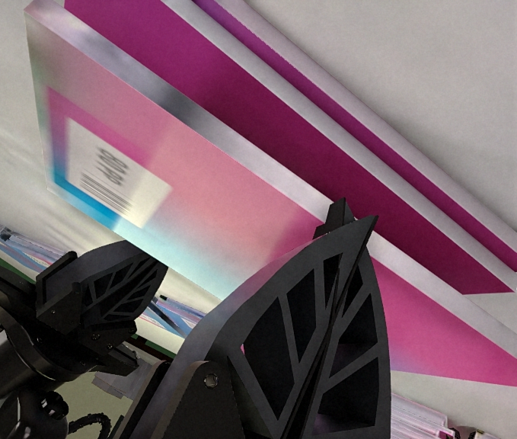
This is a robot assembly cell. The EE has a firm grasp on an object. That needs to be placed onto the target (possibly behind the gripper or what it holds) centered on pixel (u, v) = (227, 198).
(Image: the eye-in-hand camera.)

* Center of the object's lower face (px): [241, 249]
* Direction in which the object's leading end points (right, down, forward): [0.47, -0.80, 0.37]
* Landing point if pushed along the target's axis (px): [265, 205]

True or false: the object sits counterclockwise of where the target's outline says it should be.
True.

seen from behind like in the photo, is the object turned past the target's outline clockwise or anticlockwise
anticlockwise

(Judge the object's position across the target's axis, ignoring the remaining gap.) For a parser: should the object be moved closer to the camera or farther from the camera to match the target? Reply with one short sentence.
It should be moved farther from the camera.

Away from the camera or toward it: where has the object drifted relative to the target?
Toward it

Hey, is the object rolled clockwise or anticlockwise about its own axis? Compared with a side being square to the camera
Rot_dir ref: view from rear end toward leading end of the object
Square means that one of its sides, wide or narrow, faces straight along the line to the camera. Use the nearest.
Clockwise

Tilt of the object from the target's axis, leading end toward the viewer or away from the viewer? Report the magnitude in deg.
1 deg toward

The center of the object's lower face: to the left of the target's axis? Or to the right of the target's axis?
Right

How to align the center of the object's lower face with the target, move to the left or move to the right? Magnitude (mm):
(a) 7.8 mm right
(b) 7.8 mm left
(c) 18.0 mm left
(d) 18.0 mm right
c
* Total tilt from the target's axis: 1 deg
